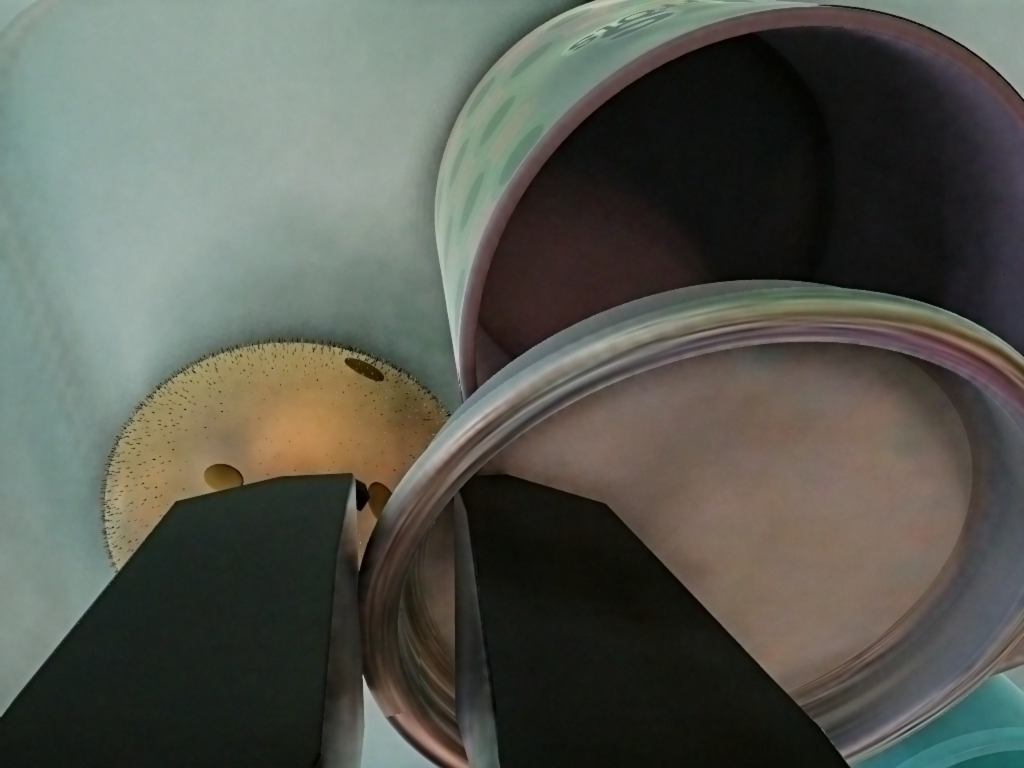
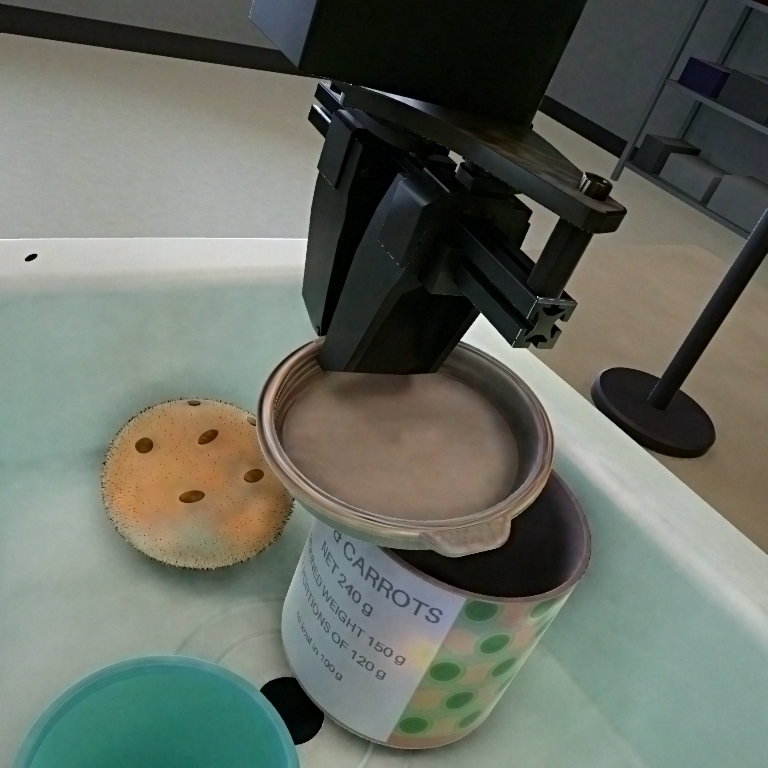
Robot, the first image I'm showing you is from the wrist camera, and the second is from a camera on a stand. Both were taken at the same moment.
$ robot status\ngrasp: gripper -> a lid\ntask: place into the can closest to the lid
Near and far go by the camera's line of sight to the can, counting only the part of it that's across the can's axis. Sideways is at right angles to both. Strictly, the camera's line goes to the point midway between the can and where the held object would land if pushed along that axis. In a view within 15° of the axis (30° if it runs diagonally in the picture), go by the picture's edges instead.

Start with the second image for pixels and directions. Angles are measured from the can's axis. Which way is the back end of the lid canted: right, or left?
It's canted left.
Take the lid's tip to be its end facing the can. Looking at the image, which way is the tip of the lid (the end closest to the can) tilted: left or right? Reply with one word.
right
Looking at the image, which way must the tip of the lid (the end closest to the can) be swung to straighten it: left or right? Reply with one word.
left
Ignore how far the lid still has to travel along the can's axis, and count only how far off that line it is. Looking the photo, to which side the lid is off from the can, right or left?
Left
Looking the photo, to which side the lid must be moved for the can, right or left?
Right
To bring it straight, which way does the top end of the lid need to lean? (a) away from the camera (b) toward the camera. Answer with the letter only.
a
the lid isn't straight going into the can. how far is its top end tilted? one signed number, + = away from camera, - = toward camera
-9.3°
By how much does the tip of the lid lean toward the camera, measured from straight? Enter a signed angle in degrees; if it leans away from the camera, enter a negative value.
-9.3°
